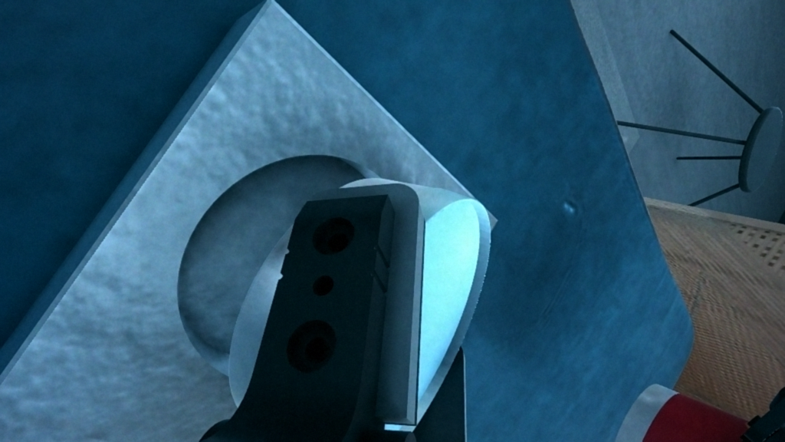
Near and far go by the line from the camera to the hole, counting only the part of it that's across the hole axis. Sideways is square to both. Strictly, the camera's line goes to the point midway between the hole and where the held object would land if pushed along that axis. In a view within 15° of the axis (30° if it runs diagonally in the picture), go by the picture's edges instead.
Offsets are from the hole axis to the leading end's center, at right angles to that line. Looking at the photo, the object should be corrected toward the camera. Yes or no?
No

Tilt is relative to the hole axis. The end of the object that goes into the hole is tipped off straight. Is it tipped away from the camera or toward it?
toward

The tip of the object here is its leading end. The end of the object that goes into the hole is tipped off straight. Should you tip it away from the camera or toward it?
away

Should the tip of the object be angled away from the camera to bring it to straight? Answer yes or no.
yes
